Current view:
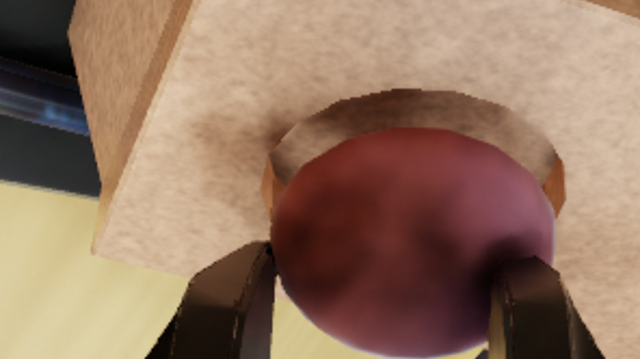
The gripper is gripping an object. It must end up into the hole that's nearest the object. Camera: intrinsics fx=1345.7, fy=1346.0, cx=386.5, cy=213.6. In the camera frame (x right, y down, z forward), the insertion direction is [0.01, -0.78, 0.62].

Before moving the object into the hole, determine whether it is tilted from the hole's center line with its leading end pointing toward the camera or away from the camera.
away
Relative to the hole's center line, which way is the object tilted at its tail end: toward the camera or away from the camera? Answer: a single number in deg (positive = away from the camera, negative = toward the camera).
-9
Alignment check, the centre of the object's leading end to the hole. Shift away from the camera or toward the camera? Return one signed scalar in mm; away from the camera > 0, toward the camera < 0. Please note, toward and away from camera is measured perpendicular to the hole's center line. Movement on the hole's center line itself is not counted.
+3.4
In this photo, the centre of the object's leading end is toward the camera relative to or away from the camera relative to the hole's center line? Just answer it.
toward
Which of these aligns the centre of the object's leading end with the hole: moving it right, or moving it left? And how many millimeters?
0.1 mm right
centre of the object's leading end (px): (413, 228)
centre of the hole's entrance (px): (413, 194)
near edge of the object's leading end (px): (412, 119)
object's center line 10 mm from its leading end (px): (413, 279)
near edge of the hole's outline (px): (412, 87)
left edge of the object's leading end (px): (274, 229)
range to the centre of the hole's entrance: 19.7 cm
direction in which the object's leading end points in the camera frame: [0.01, -0.67, 0.74]
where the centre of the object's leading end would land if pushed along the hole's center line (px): (412, 180)
